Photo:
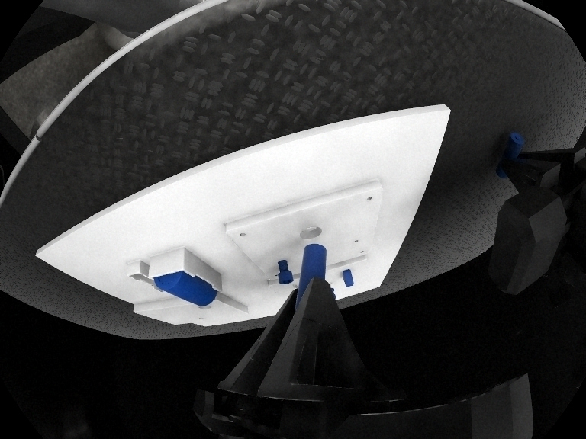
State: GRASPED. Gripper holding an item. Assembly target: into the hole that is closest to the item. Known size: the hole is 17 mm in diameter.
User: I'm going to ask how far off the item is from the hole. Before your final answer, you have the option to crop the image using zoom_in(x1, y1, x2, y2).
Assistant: zoom_in(260, 170, 360, 270)
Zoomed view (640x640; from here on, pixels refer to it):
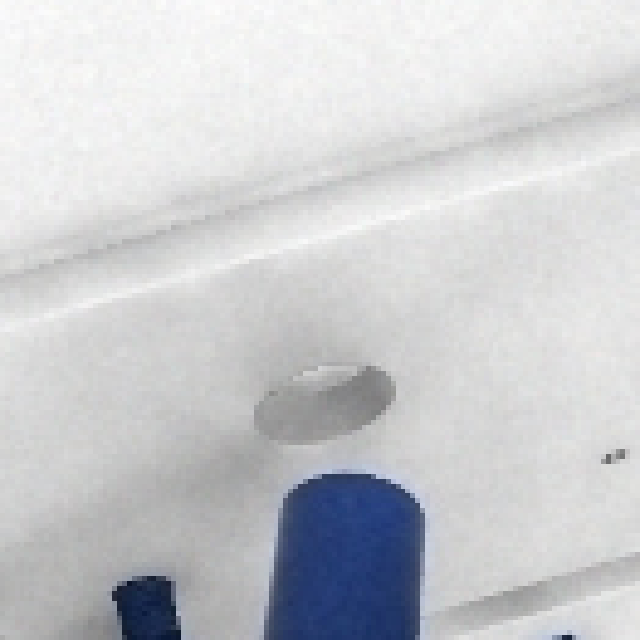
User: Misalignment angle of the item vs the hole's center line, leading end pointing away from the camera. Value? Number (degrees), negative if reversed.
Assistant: 17.3
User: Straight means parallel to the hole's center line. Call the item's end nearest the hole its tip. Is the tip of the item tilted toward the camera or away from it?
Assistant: away
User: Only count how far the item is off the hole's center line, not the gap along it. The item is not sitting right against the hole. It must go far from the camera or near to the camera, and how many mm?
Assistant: Far from the camera, by 6.1 mm.
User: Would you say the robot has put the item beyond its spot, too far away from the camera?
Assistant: No
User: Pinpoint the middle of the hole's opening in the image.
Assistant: (325, 406)
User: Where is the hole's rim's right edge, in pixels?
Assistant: (395, 387)
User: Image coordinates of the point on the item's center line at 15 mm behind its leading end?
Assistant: (341, 629)
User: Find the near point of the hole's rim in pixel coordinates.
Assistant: (315, 370)
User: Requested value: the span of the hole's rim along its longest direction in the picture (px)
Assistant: 146 px
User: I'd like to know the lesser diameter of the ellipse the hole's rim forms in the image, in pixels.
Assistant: 71 px
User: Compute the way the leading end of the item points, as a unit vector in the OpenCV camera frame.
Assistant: [0.14, -0.67, 0.73]
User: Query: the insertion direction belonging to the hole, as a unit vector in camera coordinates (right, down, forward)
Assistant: [-0.19, -0.81, 0.56]
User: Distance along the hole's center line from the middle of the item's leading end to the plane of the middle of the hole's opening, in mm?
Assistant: 17.7 mm
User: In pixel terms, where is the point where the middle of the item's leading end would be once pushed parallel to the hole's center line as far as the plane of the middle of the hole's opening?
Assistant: (315, 382)
